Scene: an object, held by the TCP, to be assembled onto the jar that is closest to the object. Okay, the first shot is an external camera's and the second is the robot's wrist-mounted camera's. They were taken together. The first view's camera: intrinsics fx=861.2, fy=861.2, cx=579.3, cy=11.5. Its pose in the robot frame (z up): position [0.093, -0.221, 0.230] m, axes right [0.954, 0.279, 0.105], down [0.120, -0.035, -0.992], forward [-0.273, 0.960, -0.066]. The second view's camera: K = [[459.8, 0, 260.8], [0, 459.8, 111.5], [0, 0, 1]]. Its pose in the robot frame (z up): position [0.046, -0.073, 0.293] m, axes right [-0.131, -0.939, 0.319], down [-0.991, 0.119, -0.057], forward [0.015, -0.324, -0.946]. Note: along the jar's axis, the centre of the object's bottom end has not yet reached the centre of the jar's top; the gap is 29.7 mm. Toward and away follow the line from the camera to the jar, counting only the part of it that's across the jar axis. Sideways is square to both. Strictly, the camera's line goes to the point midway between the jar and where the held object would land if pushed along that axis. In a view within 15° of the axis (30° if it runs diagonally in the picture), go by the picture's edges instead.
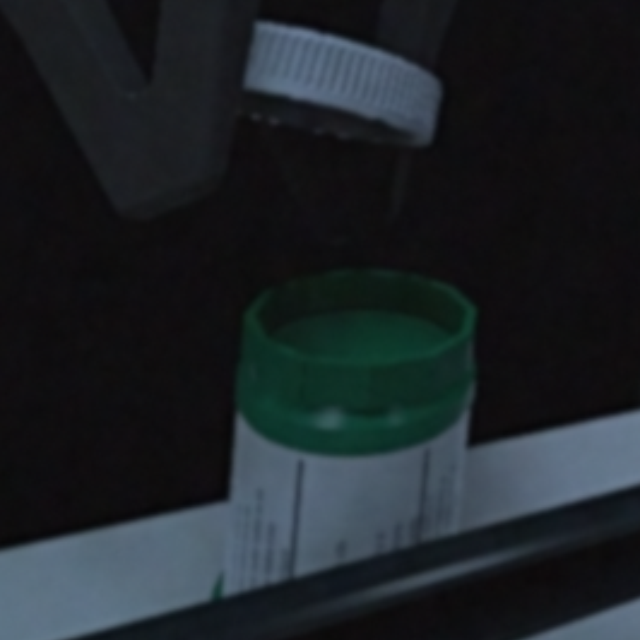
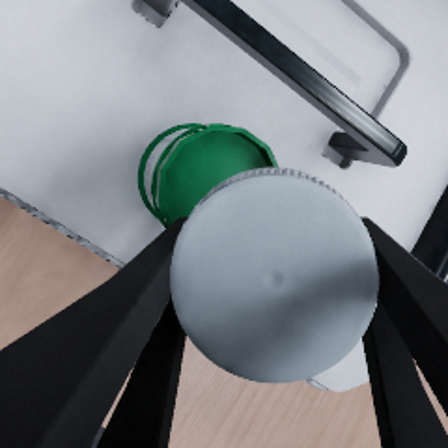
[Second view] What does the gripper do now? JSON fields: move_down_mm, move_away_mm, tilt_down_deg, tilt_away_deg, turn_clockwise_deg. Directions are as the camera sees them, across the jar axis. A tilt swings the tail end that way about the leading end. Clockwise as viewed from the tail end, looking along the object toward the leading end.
{"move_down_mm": -8.8, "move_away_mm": -9.8, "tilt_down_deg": -14, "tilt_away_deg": 16, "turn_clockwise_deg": 0}
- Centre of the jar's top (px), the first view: [364, 311]
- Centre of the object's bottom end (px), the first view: [301, 115]
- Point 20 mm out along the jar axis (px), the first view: [375, 187]
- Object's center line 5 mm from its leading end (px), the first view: [310, 84]
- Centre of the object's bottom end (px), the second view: [273, 263]
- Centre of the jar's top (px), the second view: [223, 189]
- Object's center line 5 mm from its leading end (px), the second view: [273, 272]
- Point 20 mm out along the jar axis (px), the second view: [244, 198]
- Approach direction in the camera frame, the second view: [-0.32, 0.06, 0.95]
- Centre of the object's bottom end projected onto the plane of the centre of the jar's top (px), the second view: [236, 236]
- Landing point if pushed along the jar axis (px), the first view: [285, 298]
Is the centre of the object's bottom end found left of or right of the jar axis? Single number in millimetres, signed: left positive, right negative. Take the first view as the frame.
12
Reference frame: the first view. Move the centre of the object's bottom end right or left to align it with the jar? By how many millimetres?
Right, 12 mm
